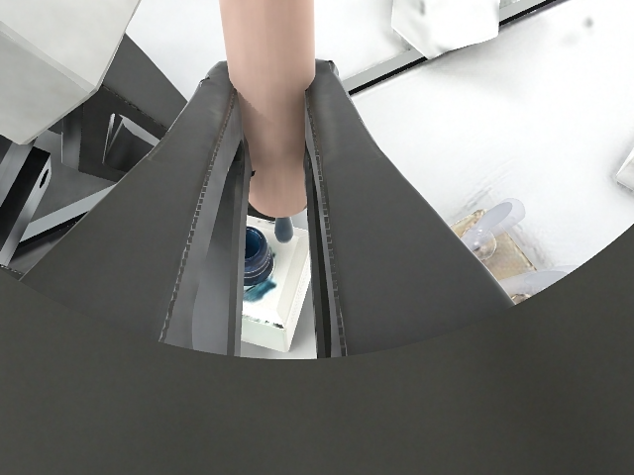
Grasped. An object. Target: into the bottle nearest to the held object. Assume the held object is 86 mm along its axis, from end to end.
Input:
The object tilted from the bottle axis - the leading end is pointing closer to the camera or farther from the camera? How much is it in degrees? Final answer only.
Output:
2 deg closer
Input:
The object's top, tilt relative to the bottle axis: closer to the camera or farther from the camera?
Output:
Farther
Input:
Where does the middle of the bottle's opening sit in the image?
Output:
[244, 244]
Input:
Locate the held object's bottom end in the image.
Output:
[284, 237]
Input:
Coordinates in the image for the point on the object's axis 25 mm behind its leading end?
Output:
[280, 186]
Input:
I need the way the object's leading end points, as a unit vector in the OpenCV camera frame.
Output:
[-0.01, 0.44, 0.90]
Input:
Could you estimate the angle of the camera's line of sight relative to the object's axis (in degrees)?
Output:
26
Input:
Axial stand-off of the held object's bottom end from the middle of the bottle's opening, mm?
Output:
4.1 mm
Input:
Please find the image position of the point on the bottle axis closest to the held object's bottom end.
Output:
[243, 237]
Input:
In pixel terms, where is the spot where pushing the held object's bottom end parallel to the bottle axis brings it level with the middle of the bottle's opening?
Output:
[285, 244]
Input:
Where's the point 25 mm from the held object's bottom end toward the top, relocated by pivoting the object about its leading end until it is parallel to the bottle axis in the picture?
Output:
[280, 189]
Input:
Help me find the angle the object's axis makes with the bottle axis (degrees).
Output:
2
